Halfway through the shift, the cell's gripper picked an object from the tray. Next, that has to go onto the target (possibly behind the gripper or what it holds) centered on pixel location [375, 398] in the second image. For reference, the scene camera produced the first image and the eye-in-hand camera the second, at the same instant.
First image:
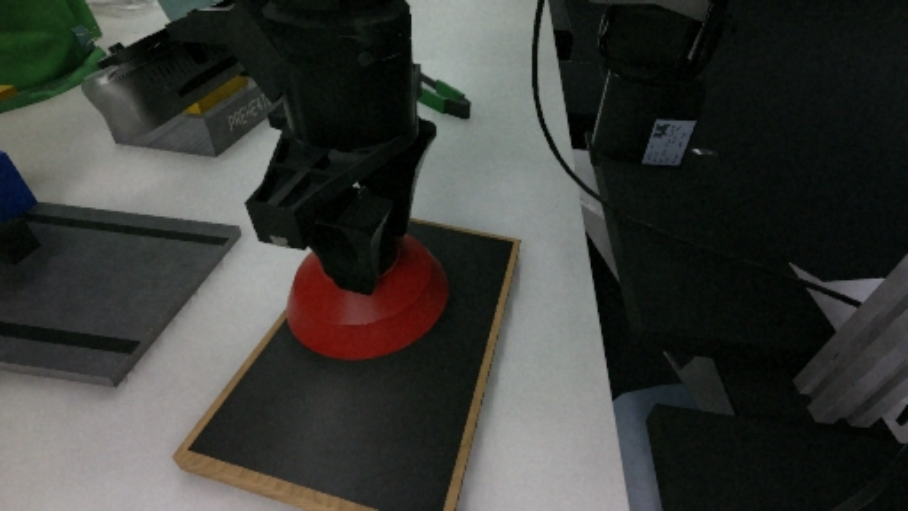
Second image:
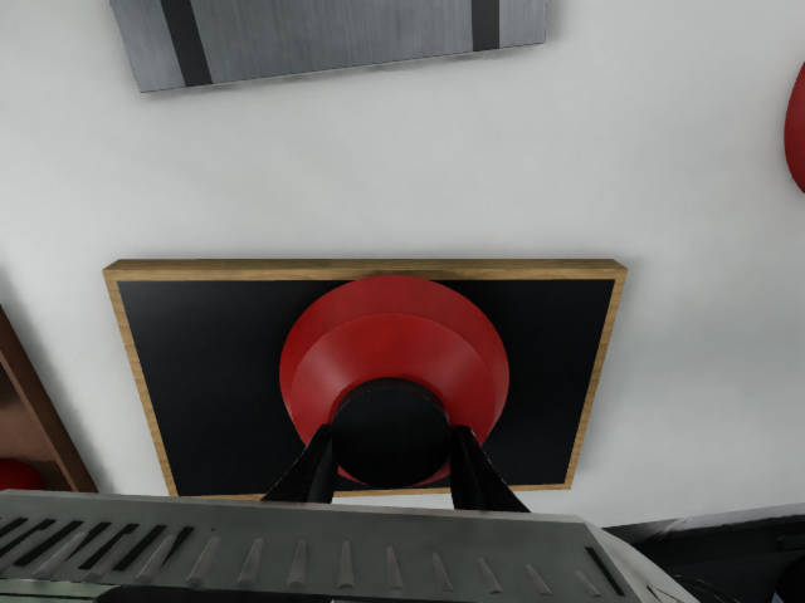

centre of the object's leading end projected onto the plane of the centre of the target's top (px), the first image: (369, 305)
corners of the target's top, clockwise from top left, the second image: (99, 269), (629, 268), (571, 490), (170, 503)
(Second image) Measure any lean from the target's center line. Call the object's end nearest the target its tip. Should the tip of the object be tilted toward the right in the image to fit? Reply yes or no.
no
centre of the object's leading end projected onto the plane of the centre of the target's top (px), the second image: (392, 368)
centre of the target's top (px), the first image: (390, 320)
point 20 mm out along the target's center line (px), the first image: (389, 299)
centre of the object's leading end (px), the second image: (393, 384)
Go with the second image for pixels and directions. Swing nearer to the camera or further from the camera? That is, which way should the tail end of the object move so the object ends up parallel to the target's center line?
further
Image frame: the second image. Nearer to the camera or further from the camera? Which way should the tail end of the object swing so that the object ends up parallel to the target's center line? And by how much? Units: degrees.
further, 5°
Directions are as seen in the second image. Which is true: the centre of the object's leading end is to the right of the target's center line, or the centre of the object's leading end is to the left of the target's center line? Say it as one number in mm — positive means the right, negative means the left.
9.0
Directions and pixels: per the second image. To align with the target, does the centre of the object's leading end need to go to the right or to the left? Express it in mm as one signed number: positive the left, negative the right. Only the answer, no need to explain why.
9.0
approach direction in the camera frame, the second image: [-0.06, -0.43, 0.90]
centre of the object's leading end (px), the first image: (368, 291)
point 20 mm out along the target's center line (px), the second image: (375, 425)
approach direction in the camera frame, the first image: [-0.05, 0.77, 0.64]
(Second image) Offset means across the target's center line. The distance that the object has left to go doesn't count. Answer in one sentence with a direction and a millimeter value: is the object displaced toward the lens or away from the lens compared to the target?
It is displaced 18.0 mm toward the lens.
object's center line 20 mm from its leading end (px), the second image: (392, 409)
